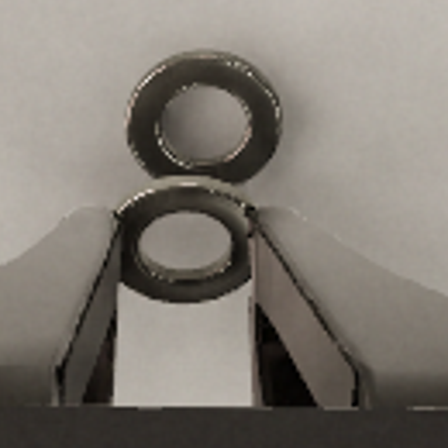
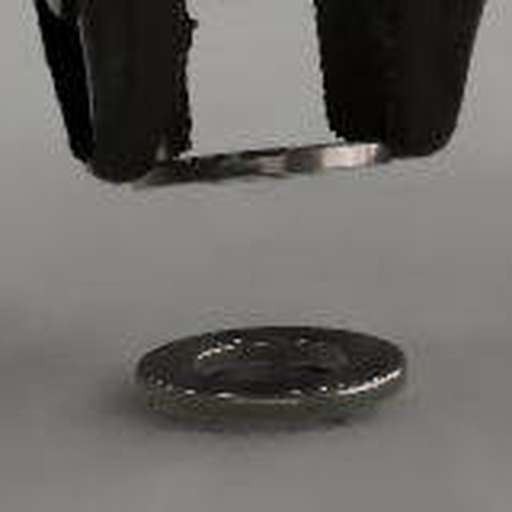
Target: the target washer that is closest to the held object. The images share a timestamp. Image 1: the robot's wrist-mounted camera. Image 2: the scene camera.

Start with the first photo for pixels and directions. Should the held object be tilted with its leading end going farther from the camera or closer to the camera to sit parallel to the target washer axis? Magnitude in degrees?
Farther, 11.7°
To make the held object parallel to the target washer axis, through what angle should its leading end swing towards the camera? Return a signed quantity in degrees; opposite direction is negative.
-11.7
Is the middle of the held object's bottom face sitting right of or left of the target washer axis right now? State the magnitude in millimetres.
Left, 2.8 mm
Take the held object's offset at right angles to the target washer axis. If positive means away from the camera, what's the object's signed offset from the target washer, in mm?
+8.3 mm
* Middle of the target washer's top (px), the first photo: (204, 127)
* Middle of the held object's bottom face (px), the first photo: (185, 236)
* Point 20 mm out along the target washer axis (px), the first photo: (208, 212)
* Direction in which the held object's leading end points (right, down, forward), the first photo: [-0.06, -0.56, 0.82]
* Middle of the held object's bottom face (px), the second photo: (259, 179)
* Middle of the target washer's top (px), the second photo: (269, 356)
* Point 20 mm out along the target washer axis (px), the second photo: (257, 83)
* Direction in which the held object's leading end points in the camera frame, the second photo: [0.10, 0.99, 0.01]
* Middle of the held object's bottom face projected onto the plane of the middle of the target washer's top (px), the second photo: (266, 327)
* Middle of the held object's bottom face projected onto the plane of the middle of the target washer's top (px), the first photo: (184, 186)
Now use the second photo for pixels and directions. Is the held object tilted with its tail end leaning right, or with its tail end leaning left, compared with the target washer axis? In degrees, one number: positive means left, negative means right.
3.0
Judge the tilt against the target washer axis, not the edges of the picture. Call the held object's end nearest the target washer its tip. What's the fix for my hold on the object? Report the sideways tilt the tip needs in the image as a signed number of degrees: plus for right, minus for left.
-3.0°
